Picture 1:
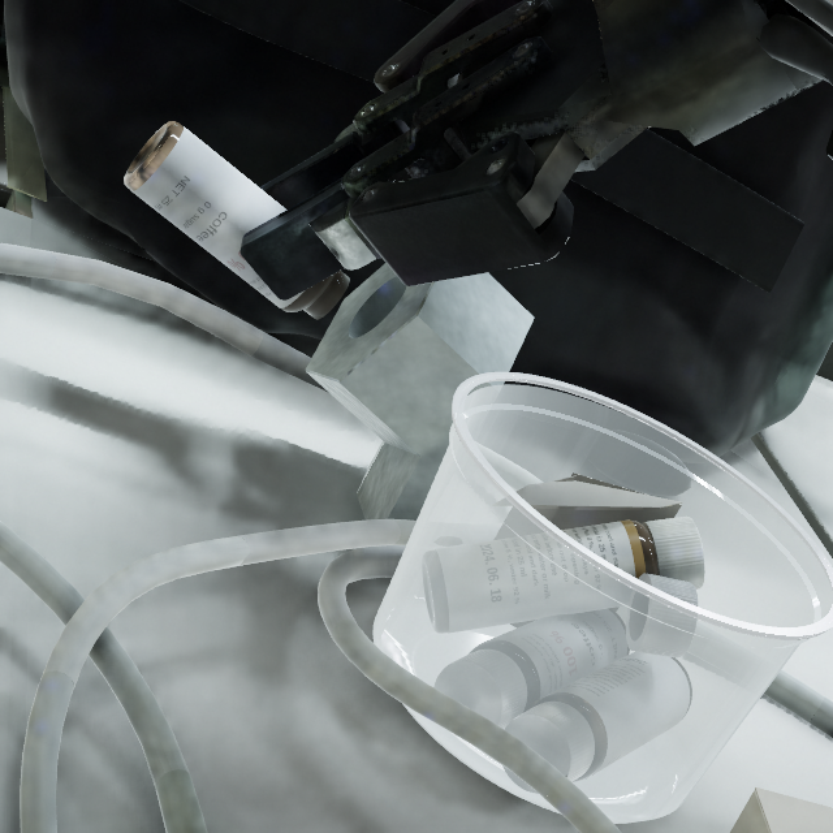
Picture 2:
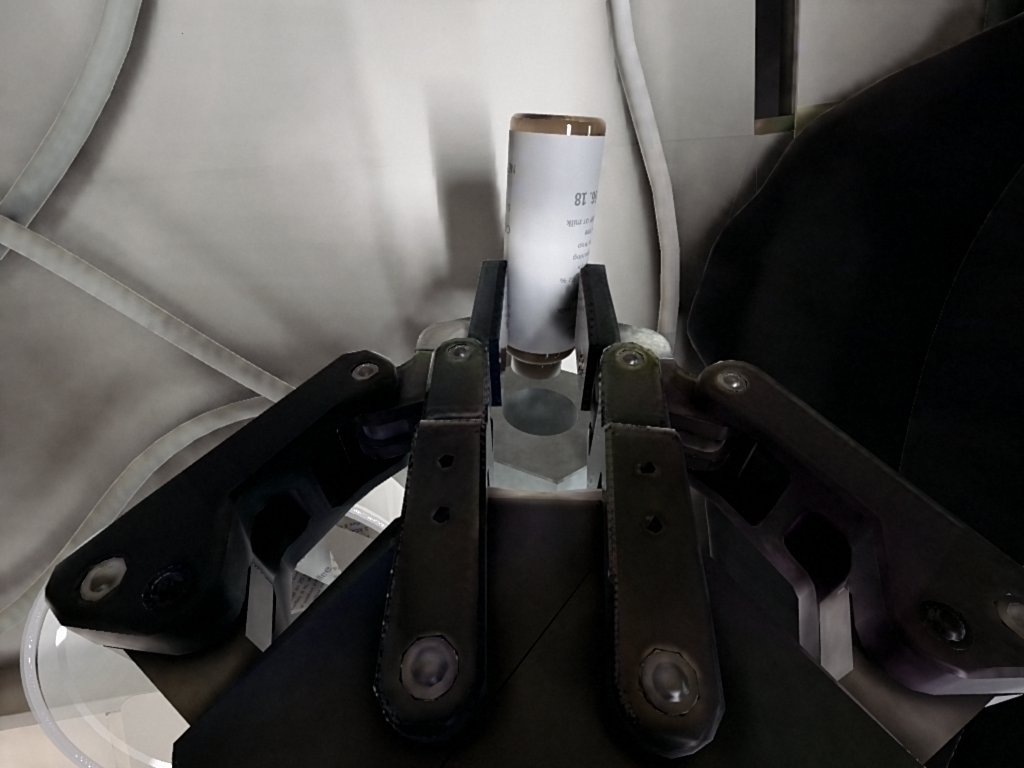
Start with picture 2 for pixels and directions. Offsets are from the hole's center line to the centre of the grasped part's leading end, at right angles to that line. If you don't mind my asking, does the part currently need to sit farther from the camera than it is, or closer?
closer
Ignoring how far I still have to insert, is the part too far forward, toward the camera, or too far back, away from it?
It's too far back.
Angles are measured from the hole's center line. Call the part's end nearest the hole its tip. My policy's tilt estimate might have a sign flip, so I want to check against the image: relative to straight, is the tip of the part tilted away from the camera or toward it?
The tip is tilted toward the camera.
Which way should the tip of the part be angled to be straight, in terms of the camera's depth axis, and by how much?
Away from the camera, 4°
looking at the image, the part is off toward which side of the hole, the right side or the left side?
the left side
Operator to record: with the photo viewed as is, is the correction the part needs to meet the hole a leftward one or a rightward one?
Rightward
